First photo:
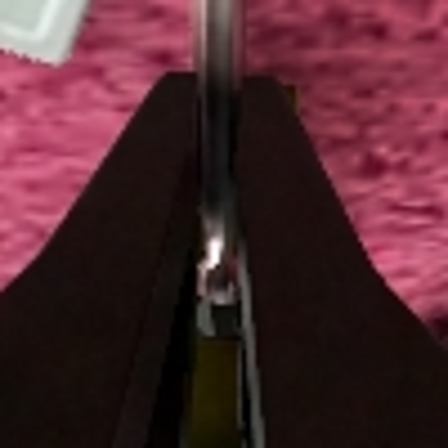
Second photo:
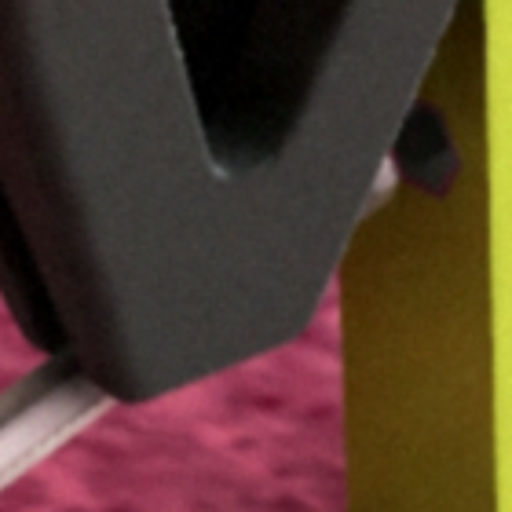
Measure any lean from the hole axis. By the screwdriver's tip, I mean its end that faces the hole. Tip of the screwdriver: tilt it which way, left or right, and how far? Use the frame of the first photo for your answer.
6.2° to the right

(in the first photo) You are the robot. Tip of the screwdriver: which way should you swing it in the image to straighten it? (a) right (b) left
a

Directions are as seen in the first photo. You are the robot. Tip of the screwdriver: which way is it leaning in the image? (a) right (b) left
b

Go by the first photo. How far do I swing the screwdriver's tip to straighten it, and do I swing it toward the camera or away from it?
13.3°, away from the camera
